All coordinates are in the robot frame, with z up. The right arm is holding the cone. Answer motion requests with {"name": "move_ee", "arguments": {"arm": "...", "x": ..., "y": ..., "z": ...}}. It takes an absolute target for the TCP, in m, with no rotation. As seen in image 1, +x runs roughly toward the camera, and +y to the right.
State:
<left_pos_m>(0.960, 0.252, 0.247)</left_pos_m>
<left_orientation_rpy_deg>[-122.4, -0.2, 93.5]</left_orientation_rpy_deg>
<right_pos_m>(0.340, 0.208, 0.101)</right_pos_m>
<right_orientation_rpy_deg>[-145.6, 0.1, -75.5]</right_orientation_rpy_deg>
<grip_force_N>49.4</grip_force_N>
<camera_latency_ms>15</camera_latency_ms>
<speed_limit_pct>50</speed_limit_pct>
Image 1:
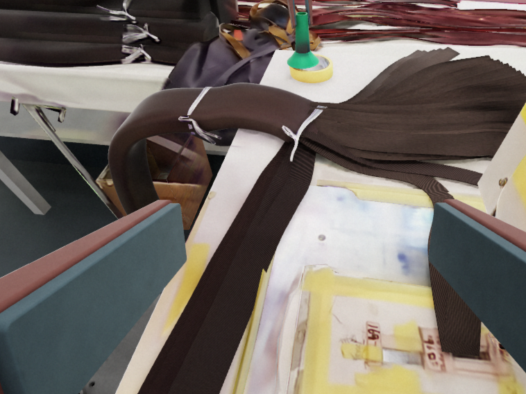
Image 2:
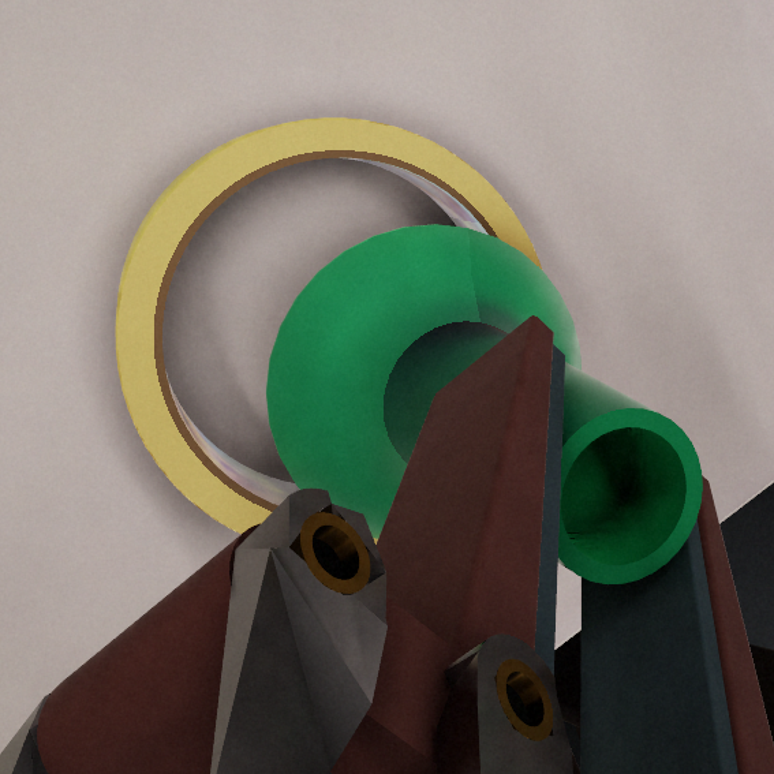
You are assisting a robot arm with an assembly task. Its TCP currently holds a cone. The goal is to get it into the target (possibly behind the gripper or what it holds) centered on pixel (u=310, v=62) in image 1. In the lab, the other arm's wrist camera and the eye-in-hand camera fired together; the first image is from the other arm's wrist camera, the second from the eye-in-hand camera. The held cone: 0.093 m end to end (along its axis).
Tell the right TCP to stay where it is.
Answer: {"name": "move_ee", "arguments": {"arm": "right", "x": 0.340, "y": 0.208, "z": 0.101}}
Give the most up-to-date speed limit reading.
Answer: 50%
